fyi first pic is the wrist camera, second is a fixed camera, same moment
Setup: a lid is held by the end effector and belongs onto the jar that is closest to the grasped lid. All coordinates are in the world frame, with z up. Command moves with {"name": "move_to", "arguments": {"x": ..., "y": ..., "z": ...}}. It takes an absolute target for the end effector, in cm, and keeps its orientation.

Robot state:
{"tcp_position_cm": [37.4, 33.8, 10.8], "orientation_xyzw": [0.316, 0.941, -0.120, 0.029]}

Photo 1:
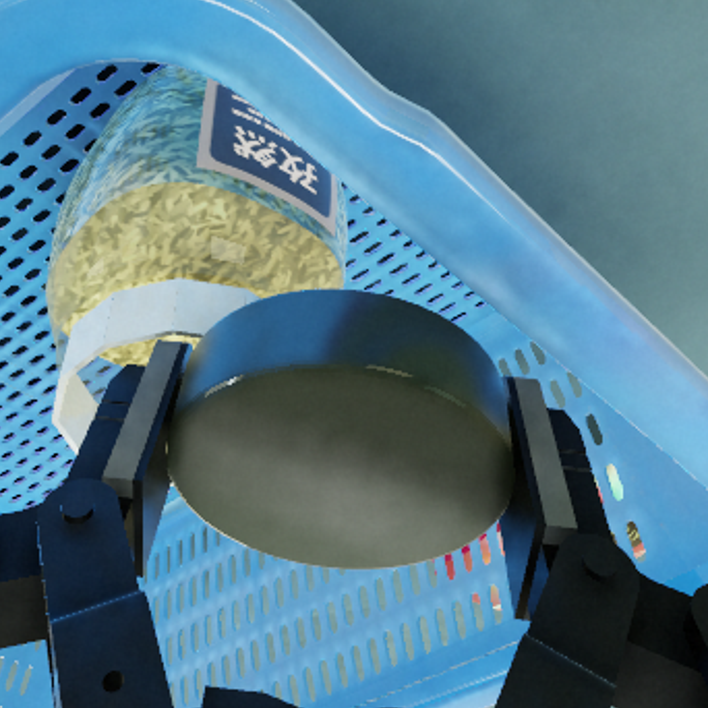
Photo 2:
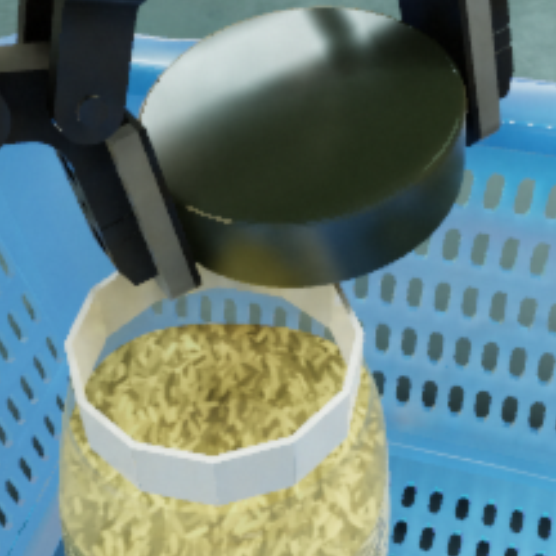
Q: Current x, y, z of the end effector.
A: [37.4, 33.8, 10.8]
